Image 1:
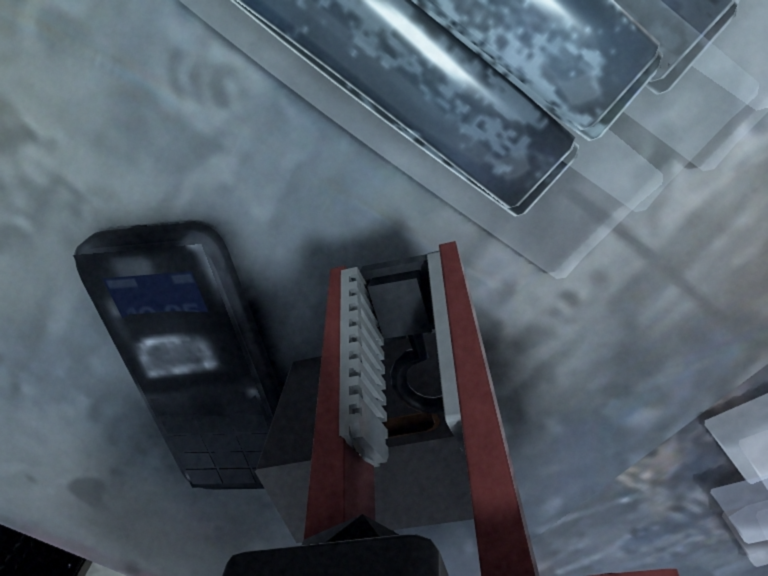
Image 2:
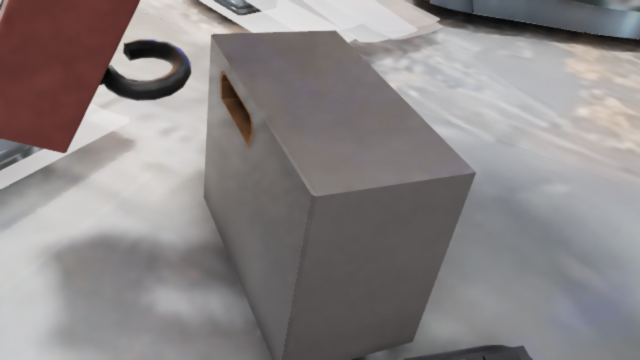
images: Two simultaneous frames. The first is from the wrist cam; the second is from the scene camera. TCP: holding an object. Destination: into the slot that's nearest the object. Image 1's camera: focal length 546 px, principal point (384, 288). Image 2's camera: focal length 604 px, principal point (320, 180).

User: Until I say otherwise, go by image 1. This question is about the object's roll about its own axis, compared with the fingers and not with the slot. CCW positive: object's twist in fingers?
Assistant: -6°

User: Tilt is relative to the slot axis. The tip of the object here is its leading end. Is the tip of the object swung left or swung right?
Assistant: It's swung left.

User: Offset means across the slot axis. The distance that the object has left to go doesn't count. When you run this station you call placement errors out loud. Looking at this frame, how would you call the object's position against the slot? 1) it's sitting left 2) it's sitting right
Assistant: 2

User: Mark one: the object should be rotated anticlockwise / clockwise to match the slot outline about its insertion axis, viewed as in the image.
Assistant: anticlockwise

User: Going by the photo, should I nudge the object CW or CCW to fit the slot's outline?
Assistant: Nudge it 8° CCW.

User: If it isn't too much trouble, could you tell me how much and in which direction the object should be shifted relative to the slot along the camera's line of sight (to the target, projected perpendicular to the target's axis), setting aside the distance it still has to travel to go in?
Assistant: 7.9 mm away from the camera

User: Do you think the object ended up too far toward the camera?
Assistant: Yes

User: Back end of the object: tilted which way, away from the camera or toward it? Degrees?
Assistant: Away from the camera, 6°

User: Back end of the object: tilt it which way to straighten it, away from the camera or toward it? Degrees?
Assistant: Toward the camera, 6°
